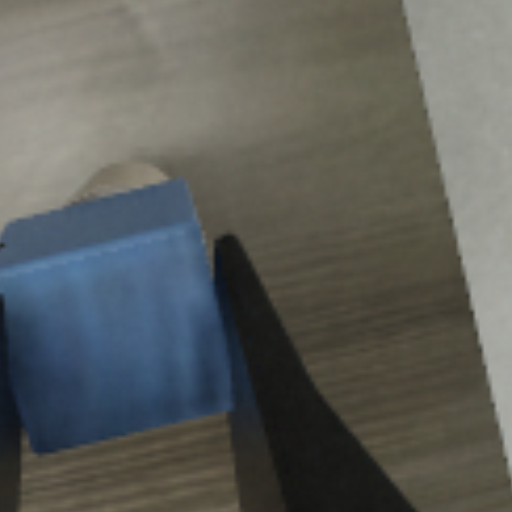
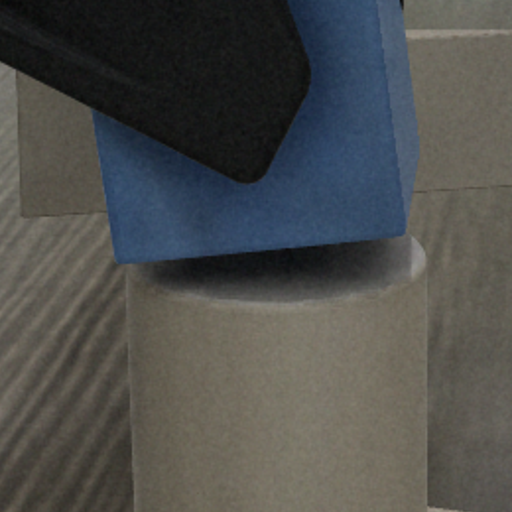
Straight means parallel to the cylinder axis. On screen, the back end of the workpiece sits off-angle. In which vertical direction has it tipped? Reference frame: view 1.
Down

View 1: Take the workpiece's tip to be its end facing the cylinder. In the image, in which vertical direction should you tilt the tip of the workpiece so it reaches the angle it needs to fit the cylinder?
Down

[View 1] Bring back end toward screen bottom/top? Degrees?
Toward screen top, 7°

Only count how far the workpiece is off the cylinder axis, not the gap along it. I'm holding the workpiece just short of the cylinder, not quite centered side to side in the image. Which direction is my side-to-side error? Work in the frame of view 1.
Leftward.

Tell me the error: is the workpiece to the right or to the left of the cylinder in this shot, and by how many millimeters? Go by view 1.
To the left, 0.7 millimeters
